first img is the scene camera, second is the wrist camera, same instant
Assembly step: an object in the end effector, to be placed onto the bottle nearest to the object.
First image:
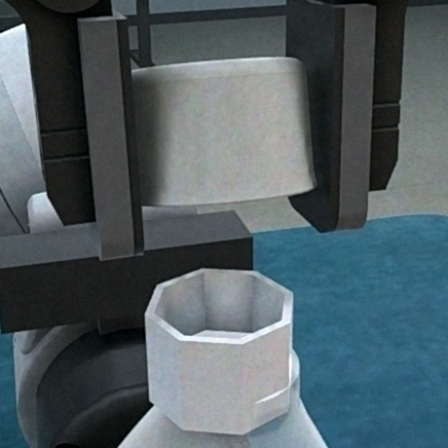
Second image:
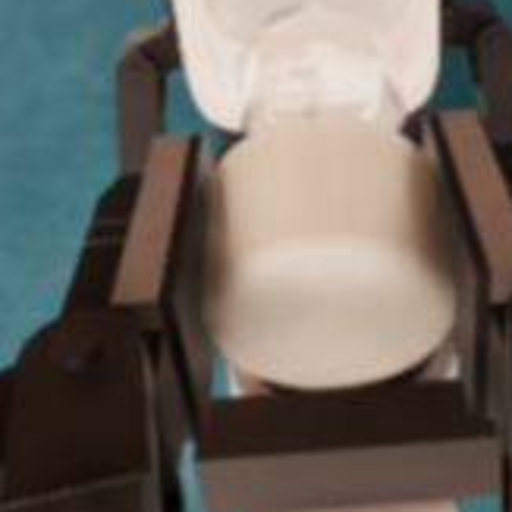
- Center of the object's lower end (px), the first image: [220, 193]
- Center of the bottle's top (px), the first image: [220, 302]
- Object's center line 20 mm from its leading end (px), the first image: [210, 73]
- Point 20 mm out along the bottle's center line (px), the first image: [219, 196]
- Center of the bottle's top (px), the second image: [323, 120]
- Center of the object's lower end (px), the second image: [322, 201]
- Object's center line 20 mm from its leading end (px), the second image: [330, 320]
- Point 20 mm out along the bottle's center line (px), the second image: [328, 184]
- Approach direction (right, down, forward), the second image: [-0.04, -0.50, 0.86]
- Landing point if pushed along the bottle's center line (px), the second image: [318, 138]
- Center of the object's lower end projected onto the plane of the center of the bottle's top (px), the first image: [221, 293]
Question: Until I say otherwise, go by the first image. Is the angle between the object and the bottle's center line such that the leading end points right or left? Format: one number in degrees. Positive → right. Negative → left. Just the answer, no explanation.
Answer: 4
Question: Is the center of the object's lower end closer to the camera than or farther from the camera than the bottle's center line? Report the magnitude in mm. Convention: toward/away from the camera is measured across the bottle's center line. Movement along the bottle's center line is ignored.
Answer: Farther, 3 mm
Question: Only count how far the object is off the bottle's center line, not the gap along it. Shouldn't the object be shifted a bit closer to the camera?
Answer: Yes
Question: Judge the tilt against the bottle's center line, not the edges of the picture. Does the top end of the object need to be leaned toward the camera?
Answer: Yes
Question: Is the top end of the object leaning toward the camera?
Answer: No
